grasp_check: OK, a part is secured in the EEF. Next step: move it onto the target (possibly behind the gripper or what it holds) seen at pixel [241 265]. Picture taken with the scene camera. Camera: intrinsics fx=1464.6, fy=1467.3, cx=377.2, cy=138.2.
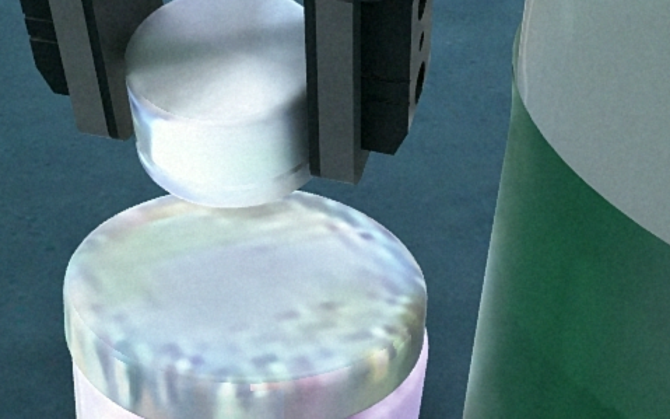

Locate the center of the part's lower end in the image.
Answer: [235, 140]
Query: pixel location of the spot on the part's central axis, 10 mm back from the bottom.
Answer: [230, 92]
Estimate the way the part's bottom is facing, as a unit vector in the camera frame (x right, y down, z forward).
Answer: [0.00, 0.72, 0.69]
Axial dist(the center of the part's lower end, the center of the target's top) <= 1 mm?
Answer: No
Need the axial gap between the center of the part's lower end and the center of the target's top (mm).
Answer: 25.5
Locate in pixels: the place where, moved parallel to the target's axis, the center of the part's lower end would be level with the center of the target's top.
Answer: [231, 278]
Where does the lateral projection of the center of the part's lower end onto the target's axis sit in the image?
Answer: [246, 129]
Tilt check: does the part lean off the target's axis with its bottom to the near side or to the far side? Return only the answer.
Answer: Far side
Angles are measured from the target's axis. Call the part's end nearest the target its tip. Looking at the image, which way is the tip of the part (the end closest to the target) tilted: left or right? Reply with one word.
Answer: right
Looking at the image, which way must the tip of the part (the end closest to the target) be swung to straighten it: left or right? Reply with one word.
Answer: left
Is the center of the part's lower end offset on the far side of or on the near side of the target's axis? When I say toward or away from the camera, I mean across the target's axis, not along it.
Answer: Near side
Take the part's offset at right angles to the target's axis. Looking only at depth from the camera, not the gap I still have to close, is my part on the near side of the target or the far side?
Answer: It's on the near side.
